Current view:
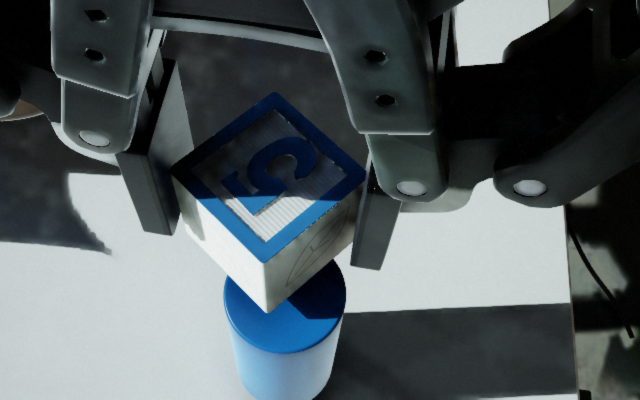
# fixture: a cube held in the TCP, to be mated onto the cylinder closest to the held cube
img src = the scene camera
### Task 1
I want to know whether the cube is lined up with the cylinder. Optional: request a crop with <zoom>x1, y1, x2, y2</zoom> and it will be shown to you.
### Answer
<zoom>110, 80, 420, 390</zoom>
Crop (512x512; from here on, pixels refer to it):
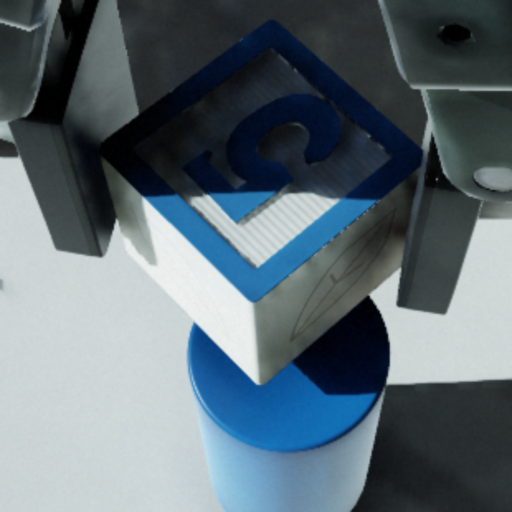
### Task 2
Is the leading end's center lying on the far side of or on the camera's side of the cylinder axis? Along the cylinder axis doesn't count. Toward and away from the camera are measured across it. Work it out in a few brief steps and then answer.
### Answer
Leading end at (268, 253), cylinder at (289, 350)
Gap along the axis ≈ 5.3 mm
Pushed straight on, it lands at (268, 268)
Its miss has a component of 82.0 px away from the camera
Scale that way ≈ 6.33 px/mm
Offset = 82.0 / 6.33 = 13.0 mm
Answer: Far side
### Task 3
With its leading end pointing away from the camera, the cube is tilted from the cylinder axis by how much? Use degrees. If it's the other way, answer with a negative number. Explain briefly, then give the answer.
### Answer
Leading end at (268, 253)
20 mm back along its center line: (266, 187)
If it were straight, that would be at (268, 189)
The difference has a component of 1.5 px away from the camera
At about 6.75 px/mm, that's 1.5 / 6.75 = 0.2 mm
Its back end leans asin(0.2 / 20) = 1° that way, so its leading end points towards the camera
Answer: -1
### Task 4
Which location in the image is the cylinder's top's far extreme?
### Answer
(290, 256)
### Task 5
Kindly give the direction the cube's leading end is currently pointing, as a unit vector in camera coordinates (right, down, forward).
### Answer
[-0.04, 0.47, 0.88]
